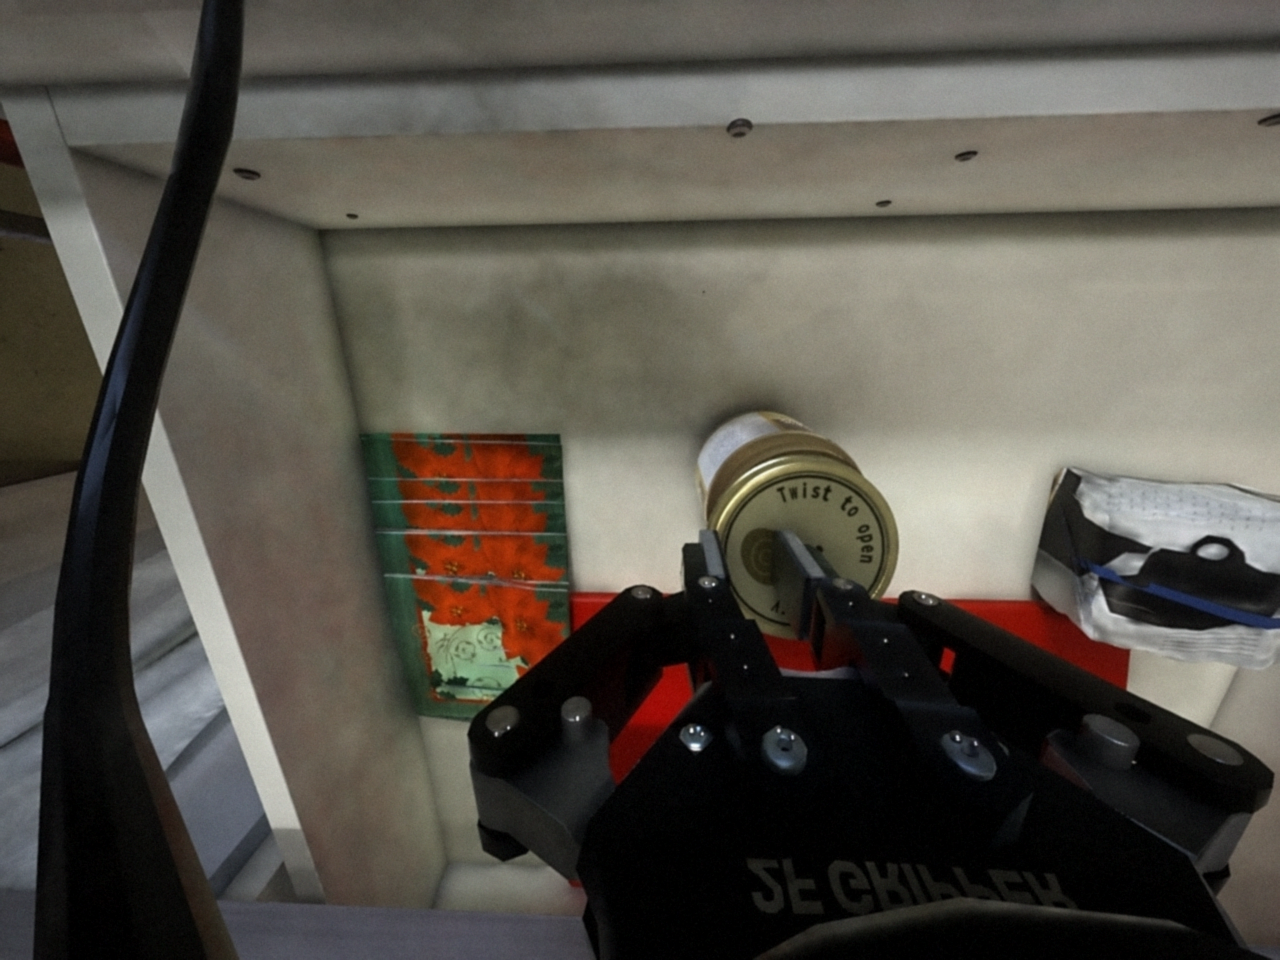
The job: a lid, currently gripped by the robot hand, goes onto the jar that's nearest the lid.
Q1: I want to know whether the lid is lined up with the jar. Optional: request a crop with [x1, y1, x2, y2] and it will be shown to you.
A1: [620, 330, 990, 700]
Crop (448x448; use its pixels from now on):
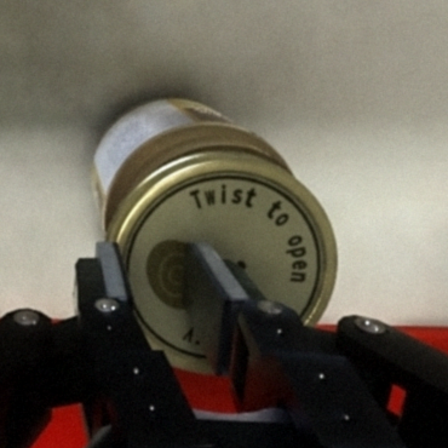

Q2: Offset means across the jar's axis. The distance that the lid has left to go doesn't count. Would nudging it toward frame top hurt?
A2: No

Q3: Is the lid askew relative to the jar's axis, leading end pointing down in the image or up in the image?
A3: down

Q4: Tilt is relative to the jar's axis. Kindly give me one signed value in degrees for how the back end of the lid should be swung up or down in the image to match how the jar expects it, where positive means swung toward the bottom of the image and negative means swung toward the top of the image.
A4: +8°

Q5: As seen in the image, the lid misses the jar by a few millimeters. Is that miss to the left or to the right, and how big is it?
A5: To the left, 3.9 mm
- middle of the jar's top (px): (214, 236)
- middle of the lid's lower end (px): (213, 261)
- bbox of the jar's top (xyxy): [118, 144, 312, 320]
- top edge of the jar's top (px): (225, 143)
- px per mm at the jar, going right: 2.9
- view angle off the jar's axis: 29°

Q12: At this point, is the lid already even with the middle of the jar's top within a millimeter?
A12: no
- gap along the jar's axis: 13.5 mm
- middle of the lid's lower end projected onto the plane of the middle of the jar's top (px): (202, 244)
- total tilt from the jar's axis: 8°
